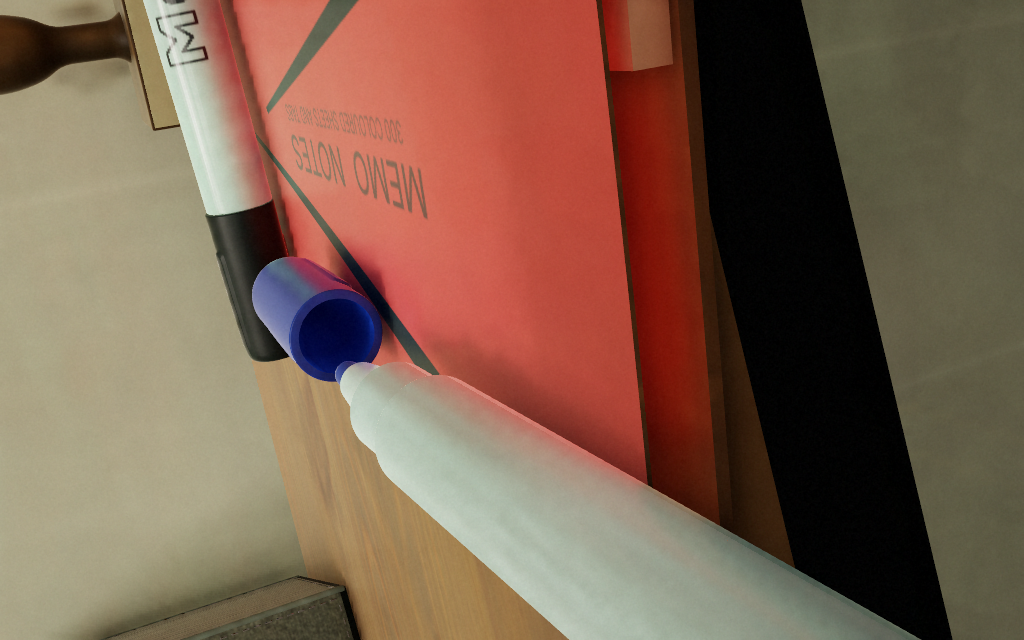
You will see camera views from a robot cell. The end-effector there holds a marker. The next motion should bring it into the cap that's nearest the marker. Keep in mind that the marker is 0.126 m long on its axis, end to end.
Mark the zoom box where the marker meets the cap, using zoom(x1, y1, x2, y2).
zoom(240, 240, 450, 450)
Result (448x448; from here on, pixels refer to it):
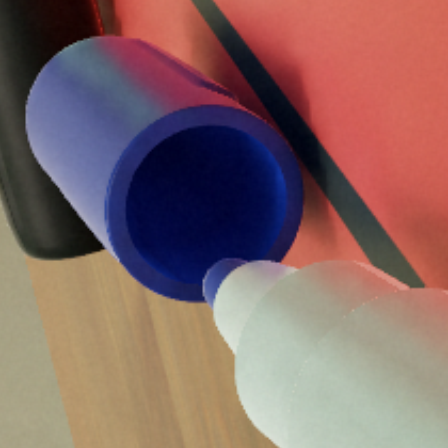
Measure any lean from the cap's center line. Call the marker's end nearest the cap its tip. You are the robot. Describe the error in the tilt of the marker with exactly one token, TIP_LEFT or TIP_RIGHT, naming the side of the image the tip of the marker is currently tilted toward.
TIP_LEFT
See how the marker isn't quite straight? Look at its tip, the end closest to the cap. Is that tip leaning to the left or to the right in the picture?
Left
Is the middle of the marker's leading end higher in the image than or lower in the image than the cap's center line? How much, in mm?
1.1 mm lower
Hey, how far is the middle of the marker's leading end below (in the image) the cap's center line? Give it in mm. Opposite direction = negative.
1.1
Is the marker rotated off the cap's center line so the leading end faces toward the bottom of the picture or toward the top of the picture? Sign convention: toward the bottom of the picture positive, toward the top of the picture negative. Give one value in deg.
1
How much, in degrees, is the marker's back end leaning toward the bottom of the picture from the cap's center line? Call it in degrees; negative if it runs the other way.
-1
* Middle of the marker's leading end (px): (225, 282)
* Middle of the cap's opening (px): (207, 205)
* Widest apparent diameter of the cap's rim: 166 px
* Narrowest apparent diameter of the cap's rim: 153 px
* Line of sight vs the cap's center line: 21 deg
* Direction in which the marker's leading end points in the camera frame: [-0.49, -0.20, 0.85]
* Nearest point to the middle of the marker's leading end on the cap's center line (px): (268, 260)
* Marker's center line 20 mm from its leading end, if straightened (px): (317, 373)
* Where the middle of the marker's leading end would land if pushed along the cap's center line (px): (167, 224)
